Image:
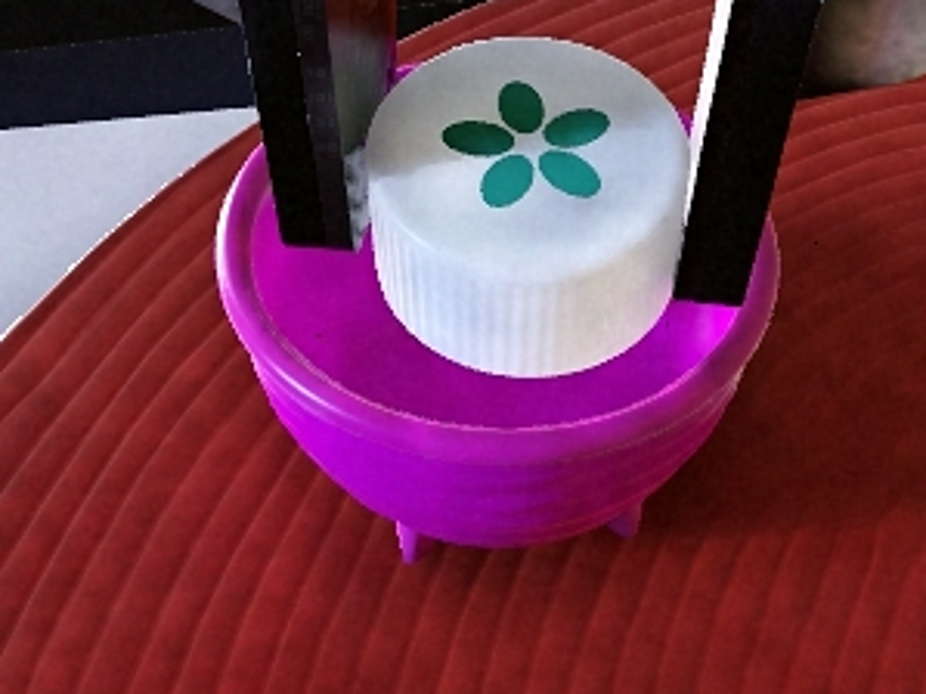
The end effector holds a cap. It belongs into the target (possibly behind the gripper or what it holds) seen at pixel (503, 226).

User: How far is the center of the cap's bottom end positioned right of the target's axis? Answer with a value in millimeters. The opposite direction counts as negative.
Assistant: 2.6
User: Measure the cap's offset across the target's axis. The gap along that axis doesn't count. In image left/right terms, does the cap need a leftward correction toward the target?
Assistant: Yes
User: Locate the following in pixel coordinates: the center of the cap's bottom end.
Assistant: (528, 258)
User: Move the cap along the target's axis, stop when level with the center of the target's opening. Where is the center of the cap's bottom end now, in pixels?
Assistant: (527, 292)
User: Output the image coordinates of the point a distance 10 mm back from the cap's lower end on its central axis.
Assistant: (529, 190)
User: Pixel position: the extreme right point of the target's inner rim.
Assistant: (753, 235)
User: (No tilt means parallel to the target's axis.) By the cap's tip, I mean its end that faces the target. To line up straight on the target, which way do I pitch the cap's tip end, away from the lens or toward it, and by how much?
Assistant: Toward the lens, 6°
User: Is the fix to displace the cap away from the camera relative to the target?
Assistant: Yes
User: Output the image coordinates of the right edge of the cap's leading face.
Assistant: (677, 262)
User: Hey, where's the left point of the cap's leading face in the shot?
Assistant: (376, 253)
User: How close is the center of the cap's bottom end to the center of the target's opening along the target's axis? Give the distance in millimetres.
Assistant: 4.9 mm
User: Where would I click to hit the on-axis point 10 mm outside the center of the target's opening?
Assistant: (504, 153)
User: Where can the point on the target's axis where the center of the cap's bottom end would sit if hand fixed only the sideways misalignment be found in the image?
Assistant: (504, 191)
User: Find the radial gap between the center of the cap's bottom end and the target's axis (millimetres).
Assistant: 9.9
